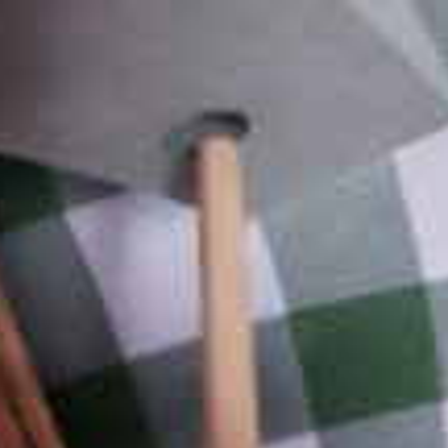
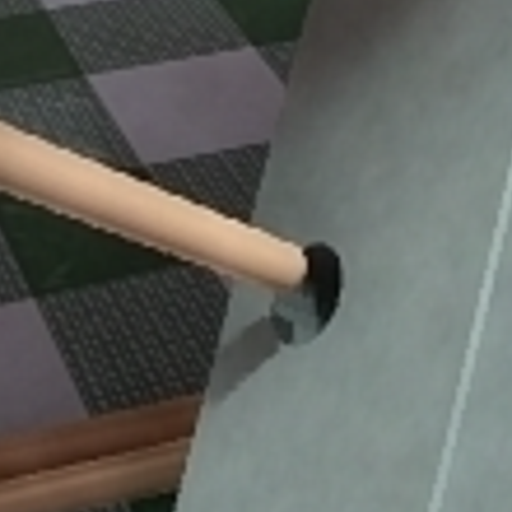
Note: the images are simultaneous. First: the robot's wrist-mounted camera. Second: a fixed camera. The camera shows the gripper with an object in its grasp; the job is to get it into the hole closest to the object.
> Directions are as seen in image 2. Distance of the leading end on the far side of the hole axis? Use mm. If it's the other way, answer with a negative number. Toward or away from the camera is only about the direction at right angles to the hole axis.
-1

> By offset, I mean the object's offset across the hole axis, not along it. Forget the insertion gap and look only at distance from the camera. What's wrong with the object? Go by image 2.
Too close to the camera.

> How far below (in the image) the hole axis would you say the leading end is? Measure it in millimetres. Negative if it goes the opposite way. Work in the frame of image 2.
-1

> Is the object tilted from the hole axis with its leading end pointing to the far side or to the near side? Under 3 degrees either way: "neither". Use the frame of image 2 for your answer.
Near side

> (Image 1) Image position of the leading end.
[217, 142]

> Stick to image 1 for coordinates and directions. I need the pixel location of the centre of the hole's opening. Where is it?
[205, 135]

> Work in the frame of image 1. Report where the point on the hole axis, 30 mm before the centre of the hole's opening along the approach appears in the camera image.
[288, 372]

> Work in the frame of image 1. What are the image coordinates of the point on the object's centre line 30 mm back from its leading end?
[230, 404]

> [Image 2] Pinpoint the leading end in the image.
[299, 274]

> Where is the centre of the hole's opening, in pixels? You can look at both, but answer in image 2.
[306, 294]

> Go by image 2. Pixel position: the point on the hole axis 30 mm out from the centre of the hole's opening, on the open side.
[19, 184]

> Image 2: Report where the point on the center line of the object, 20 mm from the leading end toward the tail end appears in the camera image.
[90, 192]

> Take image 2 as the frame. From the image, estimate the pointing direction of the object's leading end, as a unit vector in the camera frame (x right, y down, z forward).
[0.85, 0.36, 0.38]

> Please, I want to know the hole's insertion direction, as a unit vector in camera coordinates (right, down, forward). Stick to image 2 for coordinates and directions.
[0.73, 0.33, 0.60]

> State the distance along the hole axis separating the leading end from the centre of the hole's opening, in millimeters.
2 mm

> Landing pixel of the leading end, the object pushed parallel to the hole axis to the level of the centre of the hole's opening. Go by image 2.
[320, 282]

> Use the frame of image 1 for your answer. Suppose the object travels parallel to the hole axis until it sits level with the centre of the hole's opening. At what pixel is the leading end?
[210, 125]

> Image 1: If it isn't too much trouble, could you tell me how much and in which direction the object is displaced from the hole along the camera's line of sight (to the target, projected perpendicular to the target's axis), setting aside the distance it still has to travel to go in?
2 mm toward the camera
